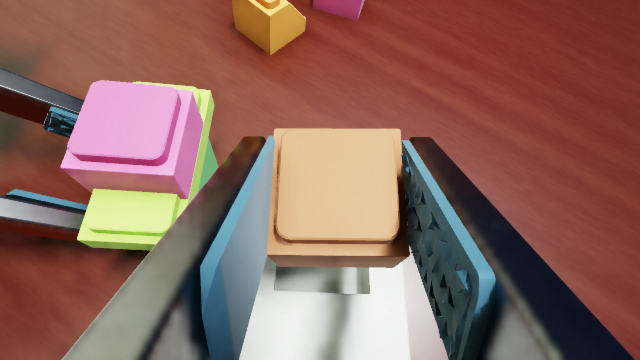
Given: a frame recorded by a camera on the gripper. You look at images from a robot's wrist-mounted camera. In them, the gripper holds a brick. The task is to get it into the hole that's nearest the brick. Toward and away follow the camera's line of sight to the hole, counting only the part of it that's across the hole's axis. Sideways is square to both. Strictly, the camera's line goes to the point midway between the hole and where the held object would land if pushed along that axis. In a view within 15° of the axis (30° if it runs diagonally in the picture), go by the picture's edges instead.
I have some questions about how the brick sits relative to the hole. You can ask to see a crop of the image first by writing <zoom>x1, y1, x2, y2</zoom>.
<zoom>200, 110, 440, 350</zoom>
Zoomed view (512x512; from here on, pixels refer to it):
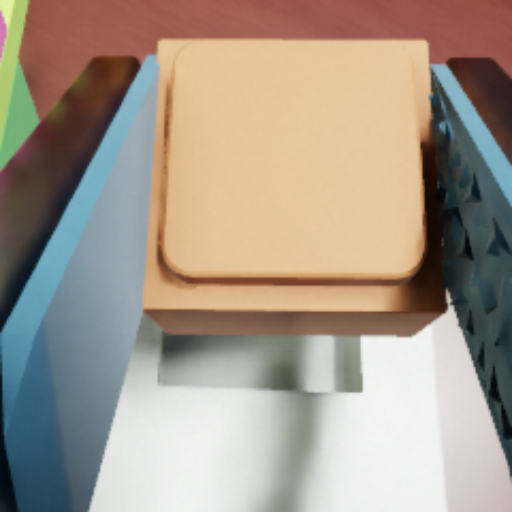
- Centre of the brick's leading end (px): (289, 214)
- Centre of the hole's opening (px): (263, 287)
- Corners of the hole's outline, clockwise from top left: (171, 191), (355, 202), (363, 393), (157, 385)
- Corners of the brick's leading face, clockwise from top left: (177, 106), (401, 106), (416, 337), (164, 334)
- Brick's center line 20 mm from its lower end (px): (292, 162)
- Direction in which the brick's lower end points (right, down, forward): [0.03, 0.36, 0.93]
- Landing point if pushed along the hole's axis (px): (258, 286)
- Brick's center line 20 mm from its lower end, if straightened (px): (316, 150)
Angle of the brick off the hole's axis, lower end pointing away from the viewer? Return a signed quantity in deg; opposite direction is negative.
7
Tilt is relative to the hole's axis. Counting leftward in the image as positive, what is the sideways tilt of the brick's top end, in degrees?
5°
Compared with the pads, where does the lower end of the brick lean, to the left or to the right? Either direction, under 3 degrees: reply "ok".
ok
